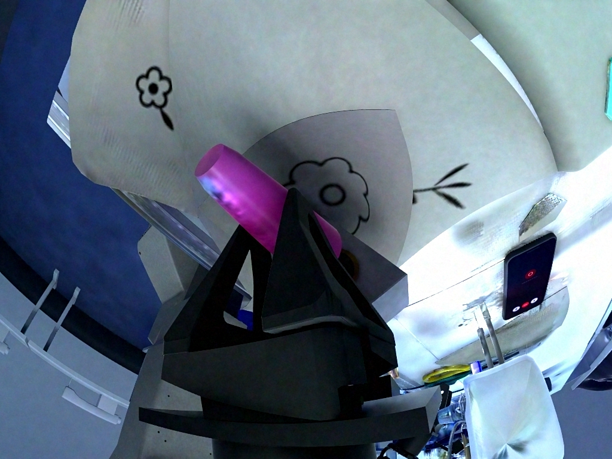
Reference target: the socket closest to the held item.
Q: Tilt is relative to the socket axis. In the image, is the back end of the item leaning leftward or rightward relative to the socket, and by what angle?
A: Leftward, 17°
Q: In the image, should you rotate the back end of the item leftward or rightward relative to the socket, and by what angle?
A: Rightward, 17°
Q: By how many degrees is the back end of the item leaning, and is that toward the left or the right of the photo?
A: 17°, toward the left.
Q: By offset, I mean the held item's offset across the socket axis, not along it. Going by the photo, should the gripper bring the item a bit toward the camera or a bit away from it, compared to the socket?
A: A bit toward the camera, 3 mm.
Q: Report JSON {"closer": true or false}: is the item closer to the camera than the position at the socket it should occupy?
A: {"closer": false}
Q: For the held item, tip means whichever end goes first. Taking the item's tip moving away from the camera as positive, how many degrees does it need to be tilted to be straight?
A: -12°
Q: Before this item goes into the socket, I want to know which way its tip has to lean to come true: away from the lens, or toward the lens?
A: Toward the lens
